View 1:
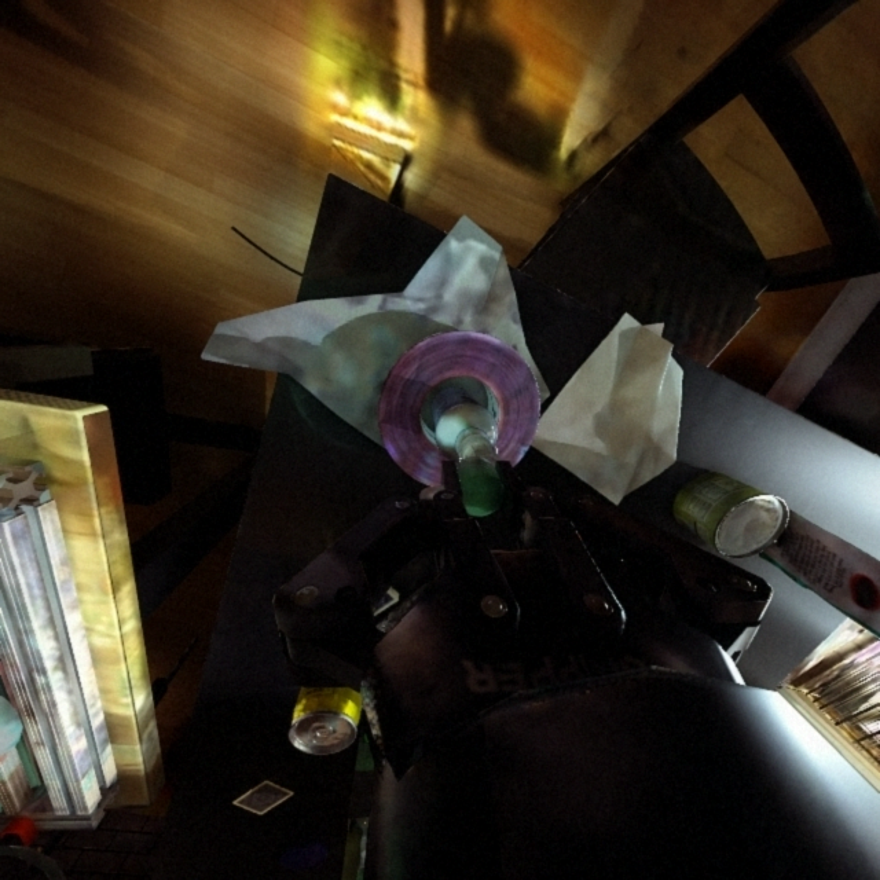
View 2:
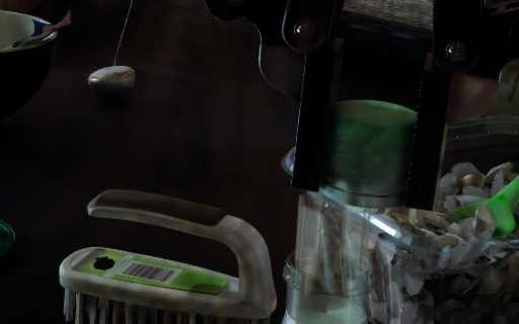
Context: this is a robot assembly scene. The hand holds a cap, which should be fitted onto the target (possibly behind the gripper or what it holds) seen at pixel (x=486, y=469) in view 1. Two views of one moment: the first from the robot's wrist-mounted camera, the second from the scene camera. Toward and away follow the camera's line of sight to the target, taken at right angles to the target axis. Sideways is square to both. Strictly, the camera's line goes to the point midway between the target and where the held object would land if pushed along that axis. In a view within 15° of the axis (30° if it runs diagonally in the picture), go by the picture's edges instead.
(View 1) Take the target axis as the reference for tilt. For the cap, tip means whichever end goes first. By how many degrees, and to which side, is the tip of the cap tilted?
2° to the right

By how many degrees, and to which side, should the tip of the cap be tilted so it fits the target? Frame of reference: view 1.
2° to the left

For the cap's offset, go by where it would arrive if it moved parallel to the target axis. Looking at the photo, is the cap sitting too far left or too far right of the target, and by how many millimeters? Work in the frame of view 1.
Too far left, 8.1 mm

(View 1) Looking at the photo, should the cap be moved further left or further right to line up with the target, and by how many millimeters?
Further right, 8.1 mm
